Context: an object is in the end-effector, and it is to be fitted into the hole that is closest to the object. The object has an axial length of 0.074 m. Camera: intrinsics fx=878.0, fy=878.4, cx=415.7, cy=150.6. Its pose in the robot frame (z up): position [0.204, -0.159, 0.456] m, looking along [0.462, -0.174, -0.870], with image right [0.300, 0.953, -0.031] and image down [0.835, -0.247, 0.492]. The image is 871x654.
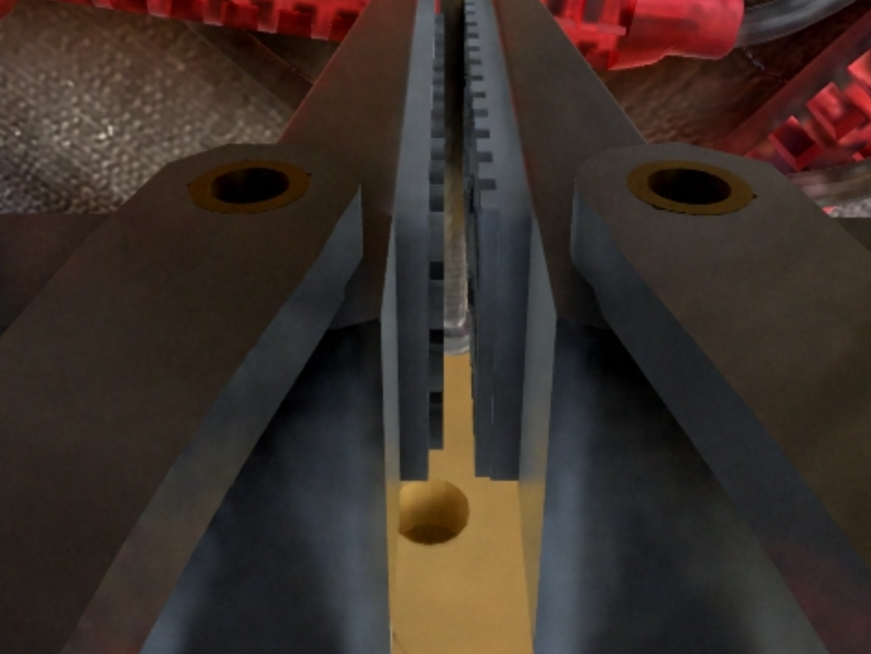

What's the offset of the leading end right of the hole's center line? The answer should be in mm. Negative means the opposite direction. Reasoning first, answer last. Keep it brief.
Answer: Leading end at (451, 346), hole at (430, 510)
Gap along the axis ≈ 38.2 mm
Pushed straight in, it lands at (444, 532)
Its miss has a component of 15.0 px right
Scale that way ≈ 6.33 px/mm
Offset = 15.0 / 6.33 = 2.4 mm
Answer: 2.4

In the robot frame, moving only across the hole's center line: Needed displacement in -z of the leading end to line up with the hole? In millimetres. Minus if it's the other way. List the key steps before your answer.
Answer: Move right ≈ -2.4 mm, along [0.31, 0.95, 0.02]
Move away from the camera ≈ 3.8 mm, along [0.01, 0.02, -1.00]
z: -2.4 × 0.02 + 3.8 × -1.0 = -3.8 mm
Answer: 3.8

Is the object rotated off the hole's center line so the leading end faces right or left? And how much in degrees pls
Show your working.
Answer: Leading end at (451, 346)
30 mm back along its center line: (453, 138)
If it were straight, that would be at (459, 152)
The difference has a component of 5.6 px left
At about 8.35 px/mm, that's 5.6 / 8.35 = 0.7 mm
Its rear end leans asin(0.7 / 30) = 1° that way, so its leading end points right
Answer: right, 1 degree

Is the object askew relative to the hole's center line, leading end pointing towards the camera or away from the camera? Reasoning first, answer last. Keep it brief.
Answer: Leading end at (451, 346)
30 mm back along its center line: (453, 138)
If it were straight, that would be at (459, 152)
The difference has a component of 15.4 px away from the camera
At about 4.06 px/mm, that's 15.4 / 4.06 = 3.8 mm
Its rear end leans asin(3.8 / 30) = 7° that way, so its leading end points towards the camera
Answer: towards

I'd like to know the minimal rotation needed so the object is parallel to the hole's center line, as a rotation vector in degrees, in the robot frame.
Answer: [2, 7, -1]

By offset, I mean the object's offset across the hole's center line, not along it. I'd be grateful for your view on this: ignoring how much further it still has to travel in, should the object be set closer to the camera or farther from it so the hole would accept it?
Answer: farther

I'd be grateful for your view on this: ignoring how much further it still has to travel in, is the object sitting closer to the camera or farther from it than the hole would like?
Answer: closer

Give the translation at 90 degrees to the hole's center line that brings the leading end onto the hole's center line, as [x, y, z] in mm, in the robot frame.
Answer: [-0.7, -2.2, -3.9]
